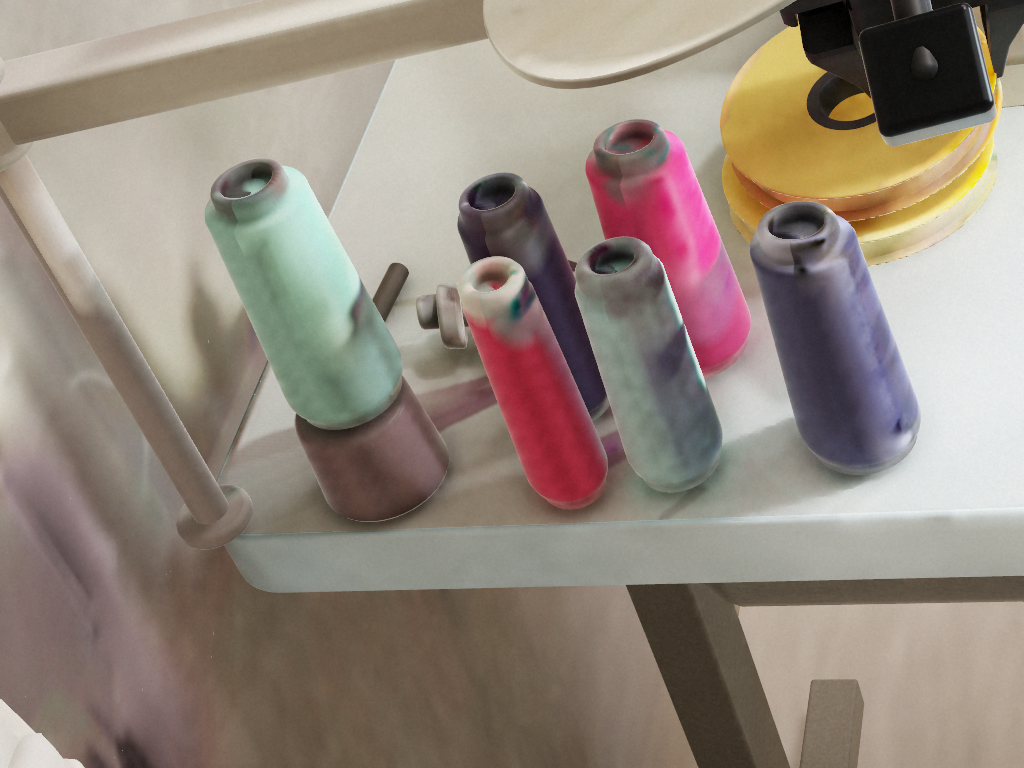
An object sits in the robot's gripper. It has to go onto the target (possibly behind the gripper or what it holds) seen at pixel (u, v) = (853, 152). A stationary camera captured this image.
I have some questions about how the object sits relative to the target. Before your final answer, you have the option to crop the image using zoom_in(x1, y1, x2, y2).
zoom_in(474, 0, 1024, 550)
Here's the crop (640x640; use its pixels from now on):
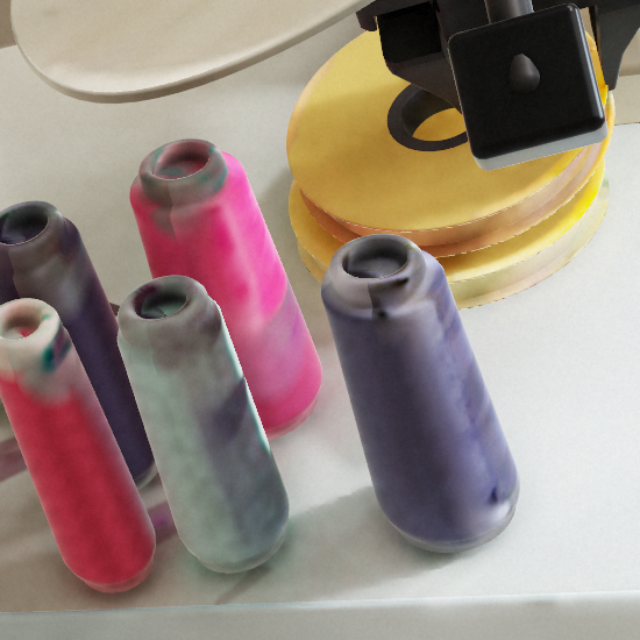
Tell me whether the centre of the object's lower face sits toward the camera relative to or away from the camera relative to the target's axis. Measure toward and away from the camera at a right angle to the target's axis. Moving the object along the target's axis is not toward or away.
away
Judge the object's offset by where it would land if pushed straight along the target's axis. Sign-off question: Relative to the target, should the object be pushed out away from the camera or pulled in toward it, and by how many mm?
In toward the camera, 4 mm
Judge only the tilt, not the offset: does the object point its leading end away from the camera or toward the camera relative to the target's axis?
away
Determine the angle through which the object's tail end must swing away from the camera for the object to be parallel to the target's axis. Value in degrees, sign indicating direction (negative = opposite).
7
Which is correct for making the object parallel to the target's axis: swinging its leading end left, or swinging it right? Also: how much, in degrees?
left, 4°
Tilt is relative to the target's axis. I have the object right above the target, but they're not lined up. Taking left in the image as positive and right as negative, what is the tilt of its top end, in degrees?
4°
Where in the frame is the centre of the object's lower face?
[452, 138]
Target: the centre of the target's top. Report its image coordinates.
[441, 177]
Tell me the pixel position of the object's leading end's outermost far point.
[427, 36]
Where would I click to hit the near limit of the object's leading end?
[479, 251]
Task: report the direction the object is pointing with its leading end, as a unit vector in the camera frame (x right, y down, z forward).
[0.36, 0.59, 0.72]
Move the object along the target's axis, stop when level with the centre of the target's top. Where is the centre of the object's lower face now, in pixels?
[458, 167]
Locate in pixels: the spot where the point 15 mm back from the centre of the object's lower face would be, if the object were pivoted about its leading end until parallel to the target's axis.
[445, 106]
